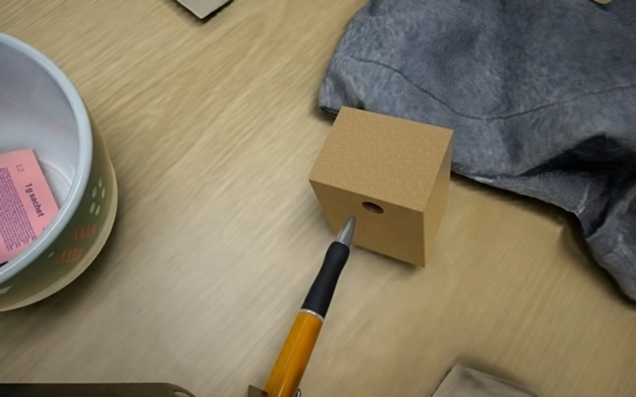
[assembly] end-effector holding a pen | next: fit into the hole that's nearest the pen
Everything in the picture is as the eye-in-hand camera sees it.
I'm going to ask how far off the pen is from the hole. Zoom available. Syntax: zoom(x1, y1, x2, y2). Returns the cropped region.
zoom(280, 150, 410, 280)
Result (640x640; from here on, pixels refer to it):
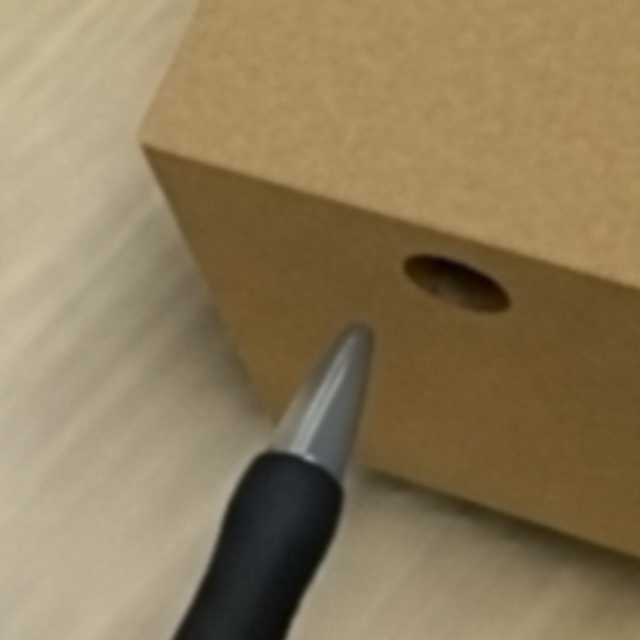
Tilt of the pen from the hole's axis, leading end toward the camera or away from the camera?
away
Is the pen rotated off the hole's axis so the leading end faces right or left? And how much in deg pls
0°
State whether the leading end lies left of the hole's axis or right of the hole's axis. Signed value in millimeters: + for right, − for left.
-6.7
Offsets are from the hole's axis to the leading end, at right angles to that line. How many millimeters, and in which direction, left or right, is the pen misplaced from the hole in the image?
6.7 mm, left
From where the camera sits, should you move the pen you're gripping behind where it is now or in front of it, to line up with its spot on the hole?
In front
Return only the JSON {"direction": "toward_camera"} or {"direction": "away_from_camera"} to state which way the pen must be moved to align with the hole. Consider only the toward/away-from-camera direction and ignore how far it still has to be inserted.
{"direction": "toward_camera"}
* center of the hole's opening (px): [456, 284]
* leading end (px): [362, 328]
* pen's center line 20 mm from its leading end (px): [289, 500]
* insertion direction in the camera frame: [0.40, -0.85, 0.34]
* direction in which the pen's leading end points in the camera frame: [0.37, -0.77, 0.52]
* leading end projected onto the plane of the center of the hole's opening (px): [389, 263]
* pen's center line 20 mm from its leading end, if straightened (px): [282, 514]
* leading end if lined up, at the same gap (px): [429, 350]
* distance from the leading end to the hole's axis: 6.9 mm
